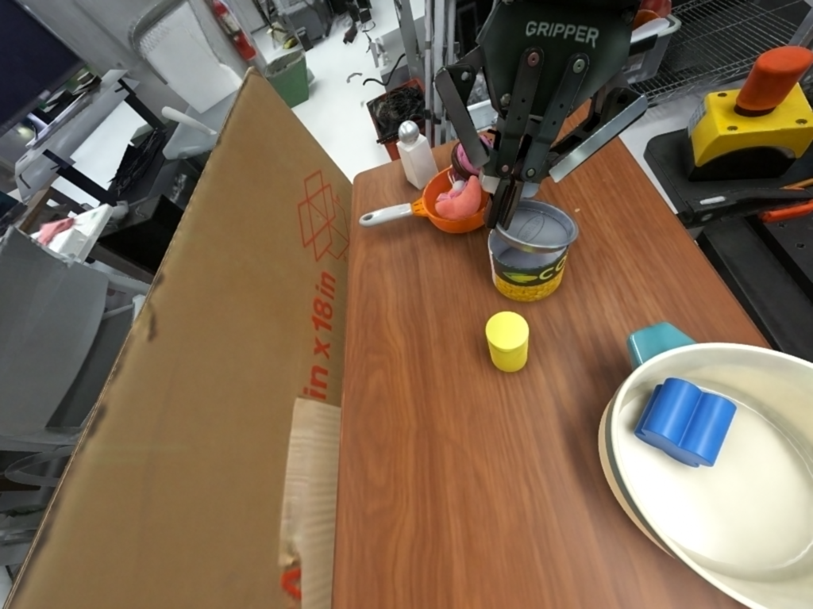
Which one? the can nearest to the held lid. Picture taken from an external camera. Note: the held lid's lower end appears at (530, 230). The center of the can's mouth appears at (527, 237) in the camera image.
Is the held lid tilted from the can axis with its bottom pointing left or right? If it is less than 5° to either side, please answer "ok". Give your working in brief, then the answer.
Bottom at (530, 230)
10 mm back along its center line: (534, 219)
If it were straight, that would be at (531, 222)
The difference has a component of 3.9 px right
At about 1.38 px/mm, that's 3.9 / 1.38 = 2.8 mm
Its upper end leans asin(2.8 / 10) = 16° that way, so its bottom points left
=> left
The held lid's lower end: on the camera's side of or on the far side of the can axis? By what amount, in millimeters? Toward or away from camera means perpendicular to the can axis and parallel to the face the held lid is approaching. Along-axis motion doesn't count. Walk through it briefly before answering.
Bottom at (530, 230), can at (527, 237)
Gap along the axis ≈ 12.0 mm
Pushed straight in, it lands at (530, 240)
Its miss has a component of 2.4 px towards the camera
Scale that way ≈ 0.93 px/mm
Offset = 2.4 / 0.93 = 2.6 mm
=> 2.6 mm to the camera's side
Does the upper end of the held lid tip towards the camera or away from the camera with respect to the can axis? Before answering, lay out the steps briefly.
If it were straight, the held lid would be seen about 41° from end-on
It's seen about 59° from end-on
Its upper end leans 59 - 41 = 18° away from the camera, so its bottom points towards the camera
=> away
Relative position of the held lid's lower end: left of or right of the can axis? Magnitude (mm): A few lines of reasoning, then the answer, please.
Bottom at (530, 230), can at (527, 237)
Gap along the axis ≈ 12.0 mm
Pushed straight in, it lands at (530, 240)
Its miss has a component of 2.7 px right
Scale that way ≈ 1.27 px/mm
Offset = 2.7 / 1.27 = 2.1 mm
=> 2.1 mm right
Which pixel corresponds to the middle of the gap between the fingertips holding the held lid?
(494, 224)
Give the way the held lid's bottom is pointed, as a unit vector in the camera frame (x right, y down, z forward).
[-0.03, 0.67, 0.74]
